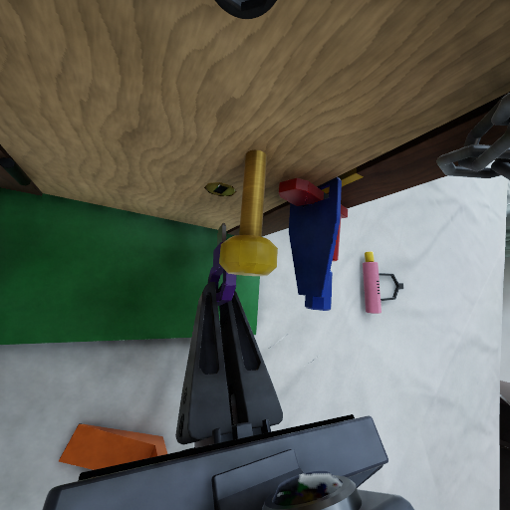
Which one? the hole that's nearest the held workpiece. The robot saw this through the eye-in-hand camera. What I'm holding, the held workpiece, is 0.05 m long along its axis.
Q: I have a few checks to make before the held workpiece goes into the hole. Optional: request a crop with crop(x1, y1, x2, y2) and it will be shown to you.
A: crop(170, 160, 270, 260)
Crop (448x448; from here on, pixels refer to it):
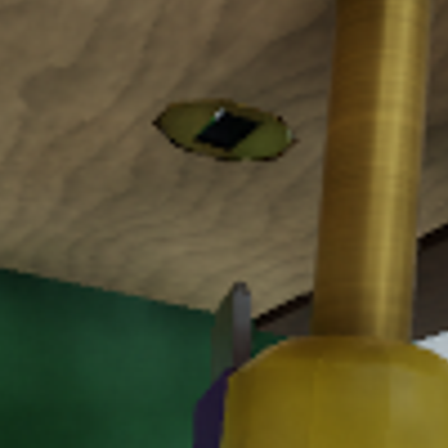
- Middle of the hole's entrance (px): (225, 131)
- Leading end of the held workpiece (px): (232, 292)
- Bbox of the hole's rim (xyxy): [197, 113, 258, 148]
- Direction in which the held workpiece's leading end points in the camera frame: [-0.03, -0.93, 0.36]
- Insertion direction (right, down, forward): [0.08, -0.99, 0.15]
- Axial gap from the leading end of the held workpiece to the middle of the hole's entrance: 21.2 mm
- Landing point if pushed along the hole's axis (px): (247, 153)
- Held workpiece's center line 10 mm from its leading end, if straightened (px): (225, 359)
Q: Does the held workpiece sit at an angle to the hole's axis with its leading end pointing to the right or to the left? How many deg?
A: Left, 4 deg
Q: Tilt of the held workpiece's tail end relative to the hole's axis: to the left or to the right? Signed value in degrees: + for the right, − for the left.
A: +4
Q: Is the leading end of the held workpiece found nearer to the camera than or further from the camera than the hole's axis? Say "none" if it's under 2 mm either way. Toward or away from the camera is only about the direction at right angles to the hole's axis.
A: Further
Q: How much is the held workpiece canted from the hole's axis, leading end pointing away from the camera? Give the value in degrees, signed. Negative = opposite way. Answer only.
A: +13
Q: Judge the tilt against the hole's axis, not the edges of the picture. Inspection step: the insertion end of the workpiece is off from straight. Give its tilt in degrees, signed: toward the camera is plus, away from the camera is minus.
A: -13°
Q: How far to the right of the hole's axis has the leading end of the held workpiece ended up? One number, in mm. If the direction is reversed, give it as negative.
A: +3.4
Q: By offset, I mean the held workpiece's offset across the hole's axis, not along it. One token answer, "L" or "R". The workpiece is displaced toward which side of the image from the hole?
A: R
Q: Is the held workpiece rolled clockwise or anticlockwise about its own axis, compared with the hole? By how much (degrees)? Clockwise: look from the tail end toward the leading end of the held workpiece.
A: Can't tell exactly from this view: probably between 11 deg clockwise and 23 deg anticlockwise. I'd look again from closer, or from another side.
